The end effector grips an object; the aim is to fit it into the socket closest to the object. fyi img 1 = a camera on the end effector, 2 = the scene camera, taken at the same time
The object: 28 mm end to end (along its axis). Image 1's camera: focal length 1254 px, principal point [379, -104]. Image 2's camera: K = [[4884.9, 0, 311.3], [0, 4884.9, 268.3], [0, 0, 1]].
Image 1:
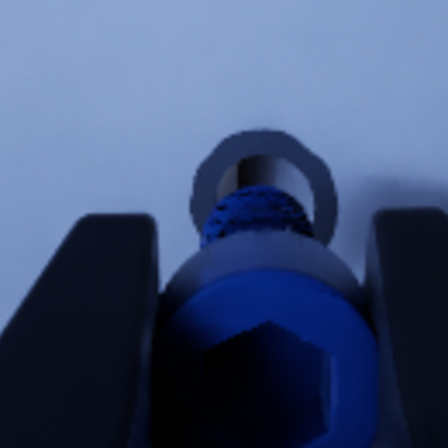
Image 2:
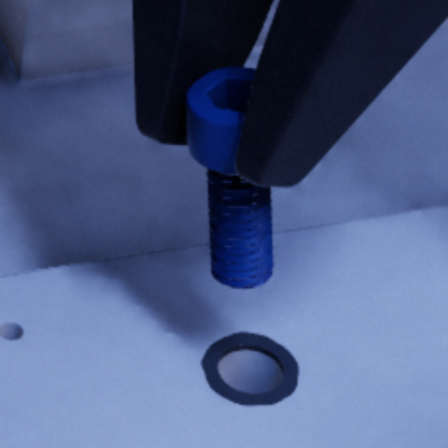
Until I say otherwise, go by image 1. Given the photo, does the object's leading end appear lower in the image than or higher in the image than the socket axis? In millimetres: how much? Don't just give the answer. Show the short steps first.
Leading end at [257, 238], socket at [264, 205]
Gap along the axis ≈ 17.8 mm
Pushed straight in, it lands at [295, 180]
Its miss has a component of 25.0 px up in the image
Scale that way ≈ 11.47 px/mm
Offset = 25.0 / 11.47 = 2.2 mm
So: Higher, 2.2 mm
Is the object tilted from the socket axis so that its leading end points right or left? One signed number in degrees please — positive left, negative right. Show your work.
Leading end at [257, 238]
20 mm back along its center line: [262, 335]
If it were straight, that would be at [191, 337]
The difference has a component of 68.7 px right
At about 17.32 px/mm, that's 68.7 / 17.32 = 4.0 mm
Its tail end leans asin(4.0 / 20) = 12° that way, so its leading end points left
So: 12
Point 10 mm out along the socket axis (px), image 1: [241, 237]
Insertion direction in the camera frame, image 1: [0.09, -0.01, 1.00]
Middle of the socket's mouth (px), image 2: [251, 369]
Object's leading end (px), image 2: [242, 272]
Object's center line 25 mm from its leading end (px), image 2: [236, 115]
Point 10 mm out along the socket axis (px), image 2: [261, 316]
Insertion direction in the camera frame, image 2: [-0.14, 0.70, 0.70]
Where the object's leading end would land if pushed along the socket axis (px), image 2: [224, 367]
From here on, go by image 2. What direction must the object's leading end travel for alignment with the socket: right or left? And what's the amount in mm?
Right, 3.5 mm
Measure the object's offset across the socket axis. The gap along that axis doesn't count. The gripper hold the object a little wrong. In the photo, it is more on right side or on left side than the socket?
Left side
